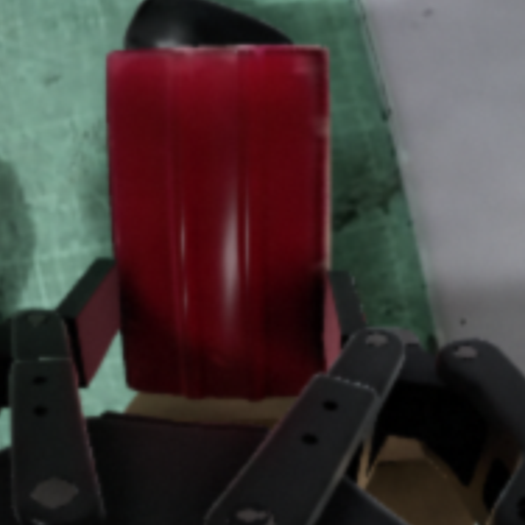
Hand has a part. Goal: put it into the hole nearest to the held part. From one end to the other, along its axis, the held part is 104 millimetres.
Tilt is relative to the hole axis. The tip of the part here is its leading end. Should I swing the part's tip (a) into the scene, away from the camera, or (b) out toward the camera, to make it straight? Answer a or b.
b

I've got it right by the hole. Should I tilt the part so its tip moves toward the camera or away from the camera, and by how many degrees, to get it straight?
Tip toward the camera, 9°

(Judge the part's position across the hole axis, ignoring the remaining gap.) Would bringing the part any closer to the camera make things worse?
No

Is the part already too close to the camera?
No

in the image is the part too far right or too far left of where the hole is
too far left

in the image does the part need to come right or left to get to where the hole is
right
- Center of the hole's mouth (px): (273, 424)
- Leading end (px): (225, 398)
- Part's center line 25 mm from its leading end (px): (221, 325)
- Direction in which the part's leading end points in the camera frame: [0.01, 1.00, 0.05]
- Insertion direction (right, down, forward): [0.04, 0.99, -0.11]
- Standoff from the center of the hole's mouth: 8 mm
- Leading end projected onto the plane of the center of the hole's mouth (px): (226, 421)
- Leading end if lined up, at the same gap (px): (271, 400)
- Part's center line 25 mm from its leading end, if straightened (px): (220, 320)
